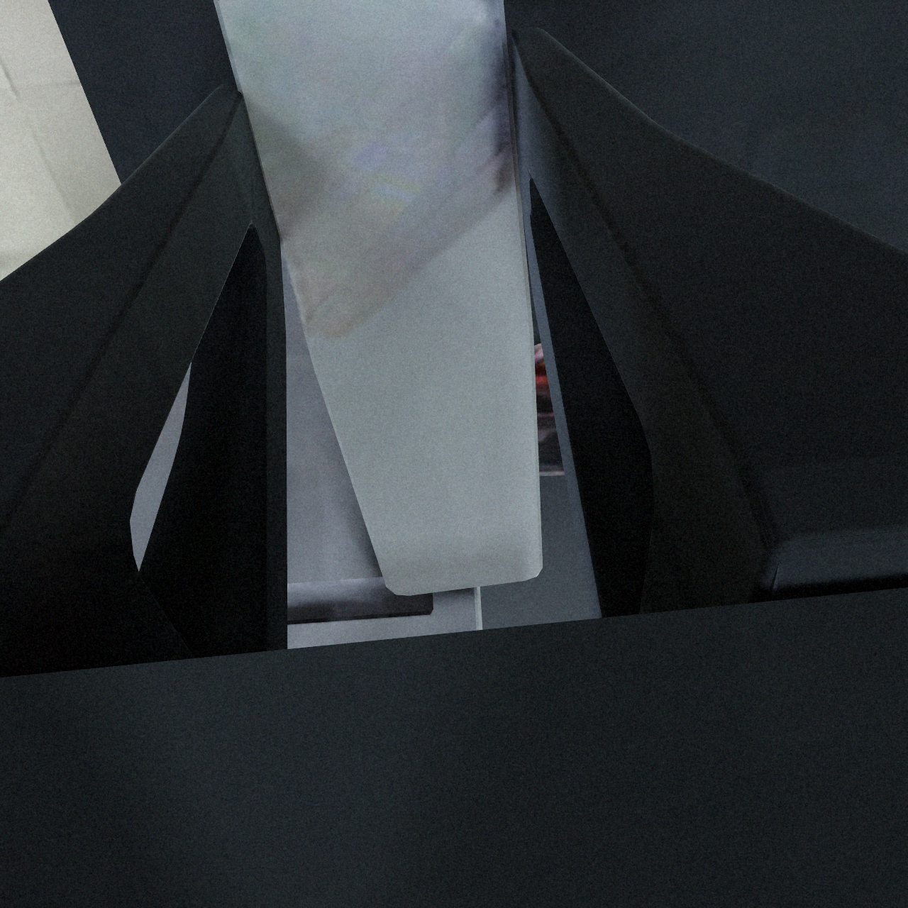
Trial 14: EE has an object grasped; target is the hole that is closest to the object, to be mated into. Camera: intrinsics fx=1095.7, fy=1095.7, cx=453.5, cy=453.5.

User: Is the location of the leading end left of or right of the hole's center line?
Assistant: Right
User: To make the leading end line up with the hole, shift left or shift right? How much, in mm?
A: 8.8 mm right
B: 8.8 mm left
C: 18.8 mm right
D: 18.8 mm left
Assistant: D
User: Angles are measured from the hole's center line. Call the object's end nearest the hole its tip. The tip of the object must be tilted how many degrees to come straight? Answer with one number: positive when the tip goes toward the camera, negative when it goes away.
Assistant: -7°
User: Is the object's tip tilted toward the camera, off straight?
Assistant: Yes.
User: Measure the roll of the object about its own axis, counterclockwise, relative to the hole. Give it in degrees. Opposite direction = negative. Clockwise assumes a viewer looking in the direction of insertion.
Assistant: 2
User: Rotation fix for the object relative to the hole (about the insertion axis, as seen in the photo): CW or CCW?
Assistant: CW
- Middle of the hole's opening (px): (344, 599)
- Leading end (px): (462, 581)
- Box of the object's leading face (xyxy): [392, 563, 533, 599]
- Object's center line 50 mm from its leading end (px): (427, 362)
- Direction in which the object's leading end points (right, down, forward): [0.09, 0.63, 0.77]
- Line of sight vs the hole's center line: 27°
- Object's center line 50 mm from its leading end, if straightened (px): (433, 400)
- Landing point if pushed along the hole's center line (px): (462, 585)
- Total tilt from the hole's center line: 7°
